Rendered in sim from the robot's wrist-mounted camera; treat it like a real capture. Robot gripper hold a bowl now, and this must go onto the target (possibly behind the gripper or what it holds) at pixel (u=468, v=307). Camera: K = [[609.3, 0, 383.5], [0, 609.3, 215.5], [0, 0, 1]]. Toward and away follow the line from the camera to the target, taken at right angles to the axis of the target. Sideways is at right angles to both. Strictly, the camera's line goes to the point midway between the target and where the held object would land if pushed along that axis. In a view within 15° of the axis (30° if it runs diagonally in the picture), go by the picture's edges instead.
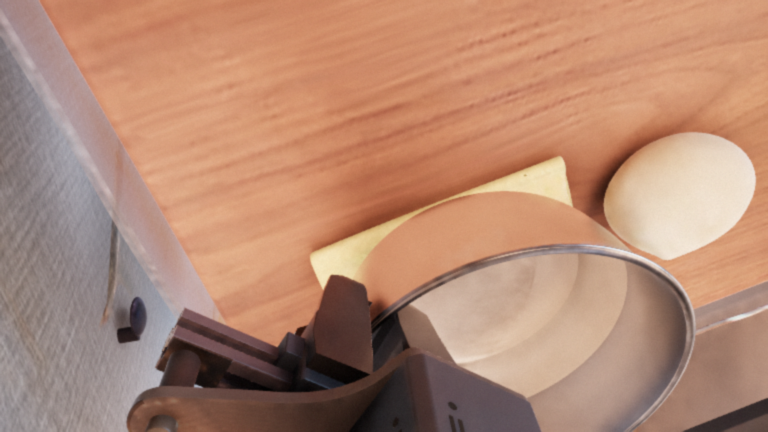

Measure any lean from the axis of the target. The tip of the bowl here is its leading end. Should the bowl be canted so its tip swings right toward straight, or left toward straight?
Left

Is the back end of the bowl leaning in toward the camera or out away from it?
away

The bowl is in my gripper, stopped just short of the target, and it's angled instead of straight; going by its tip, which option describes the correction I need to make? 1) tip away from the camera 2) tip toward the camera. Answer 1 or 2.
1

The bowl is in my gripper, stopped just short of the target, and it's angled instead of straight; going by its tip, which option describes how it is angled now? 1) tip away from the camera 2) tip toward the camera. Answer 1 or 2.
2

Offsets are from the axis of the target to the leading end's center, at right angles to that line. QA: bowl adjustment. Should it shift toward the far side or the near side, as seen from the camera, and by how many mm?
Far side, 26.1 mm

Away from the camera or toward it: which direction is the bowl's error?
Toward the camera.
